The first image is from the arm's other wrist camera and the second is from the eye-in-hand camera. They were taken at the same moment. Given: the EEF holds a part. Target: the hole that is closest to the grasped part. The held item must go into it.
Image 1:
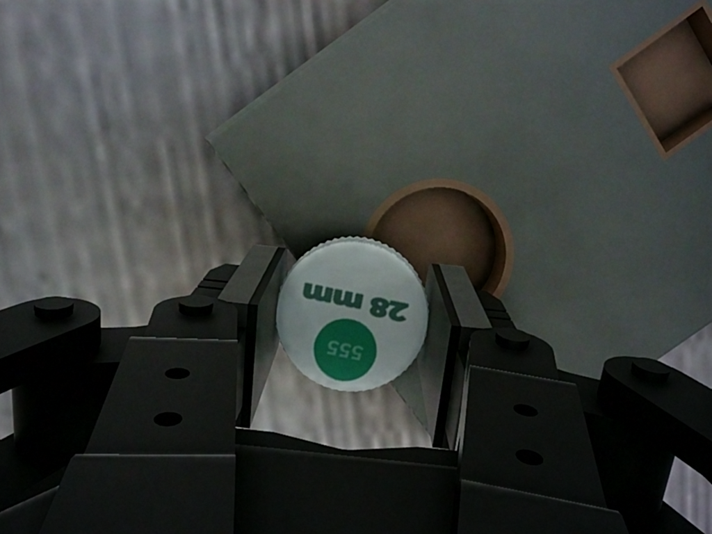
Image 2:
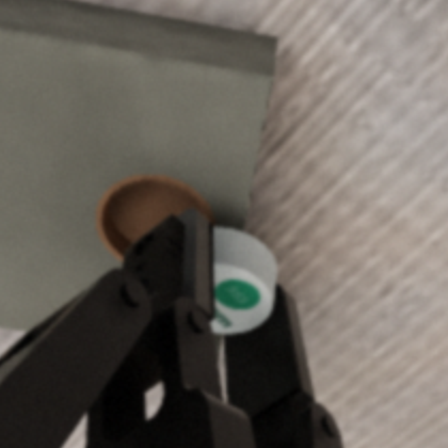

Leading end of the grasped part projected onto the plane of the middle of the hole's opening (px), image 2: [226, 248]
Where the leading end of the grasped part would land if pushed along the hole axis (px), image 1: [349, 300]
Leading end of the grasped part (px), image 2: [223, 263]
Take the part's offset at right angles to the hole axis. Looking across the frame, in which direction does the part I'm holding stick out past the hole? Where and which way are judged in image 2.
To the right.
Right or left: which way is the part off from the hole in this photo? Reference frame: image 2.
It's off to the right.
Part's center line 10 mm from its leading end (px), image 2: [217, 292]
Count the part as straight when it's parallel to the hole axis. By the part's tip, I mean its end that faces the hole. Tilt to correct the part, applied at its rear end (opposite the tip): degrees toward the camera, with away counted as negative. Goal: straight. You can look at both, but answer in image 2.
11°
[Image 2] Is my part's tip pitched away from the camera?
No.
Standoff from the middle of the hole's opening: 6.9 mm
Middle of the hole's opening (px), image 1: [437, 257]
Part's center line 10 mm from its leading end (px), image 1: [352, 313]
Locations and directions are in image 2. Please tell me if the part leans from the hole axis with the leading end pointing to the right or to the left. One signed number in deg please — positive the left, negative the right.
-1
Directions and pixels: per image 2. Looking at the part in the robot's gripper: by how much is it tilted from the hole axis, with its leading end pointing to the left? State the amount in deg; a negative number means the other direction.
-1
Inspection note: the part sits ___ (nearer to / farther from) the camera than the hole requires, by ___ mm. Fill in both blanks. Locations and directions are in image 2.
Farther from, 2.2 mm
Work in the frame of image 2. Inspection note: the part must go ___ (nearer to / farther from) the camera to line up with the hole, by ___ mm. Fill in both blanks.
Nearer to, 2.2 mm
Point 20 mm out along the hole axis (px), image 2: [139, 272]
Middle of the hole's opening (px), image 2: [155, 225]
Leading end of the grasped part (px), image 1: [352, 308]
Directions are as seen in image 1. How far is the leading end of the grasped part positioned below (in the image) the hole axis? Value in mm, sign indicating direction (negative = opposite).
9.3
